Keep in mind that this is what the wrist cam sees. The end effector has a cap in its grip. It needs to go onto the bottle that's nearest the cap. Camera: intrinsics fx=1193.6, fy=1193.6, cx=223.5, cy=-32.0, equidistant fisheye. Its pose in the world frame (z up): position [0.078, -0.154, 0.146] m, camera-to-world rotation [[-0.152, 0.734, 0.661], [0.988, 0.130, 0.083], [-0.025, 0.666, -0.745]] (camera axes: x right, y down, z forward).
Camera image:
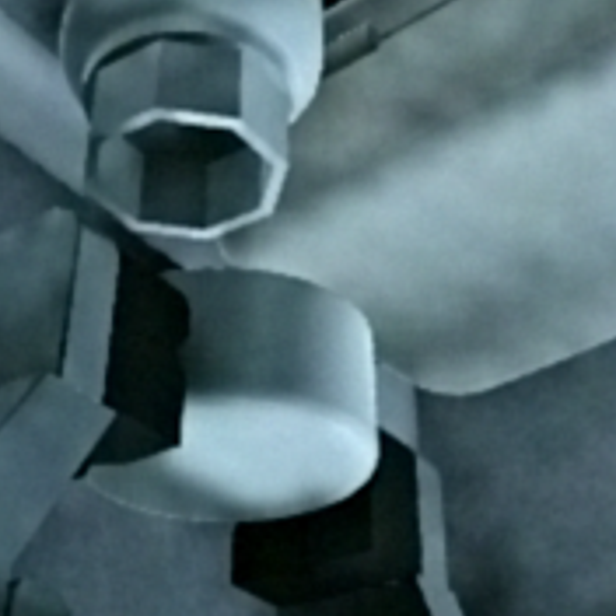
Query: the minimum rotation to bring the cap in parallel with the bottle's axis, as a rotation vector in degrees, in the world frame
[0, 0, 0]
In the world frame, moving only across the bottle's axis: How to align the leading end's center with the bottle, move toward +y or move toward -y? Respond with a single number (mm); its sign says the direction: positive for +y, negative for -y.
-5.1
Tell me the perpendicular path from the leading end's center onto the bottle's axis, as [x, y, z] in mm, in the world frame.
[2.5, -5.1, 0.0]
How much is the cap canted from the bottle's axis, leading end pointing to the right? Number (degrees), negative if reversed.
0
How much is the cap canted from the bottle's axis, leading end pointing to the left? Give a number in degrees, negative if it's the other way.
0
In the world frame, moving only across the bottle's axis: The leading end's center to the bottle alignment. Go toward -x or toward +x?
+x
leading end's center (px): (225, 343)
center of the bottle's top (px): (182, 177)
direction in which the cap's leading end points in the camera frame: [0.02, -0.67, 0.74]
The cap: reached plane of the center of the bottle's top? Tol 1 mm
no
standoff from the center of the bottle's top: 22.9 mm
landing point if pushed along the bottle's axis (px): (230, 169)
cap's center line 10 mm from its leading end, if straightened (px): (222, 431)
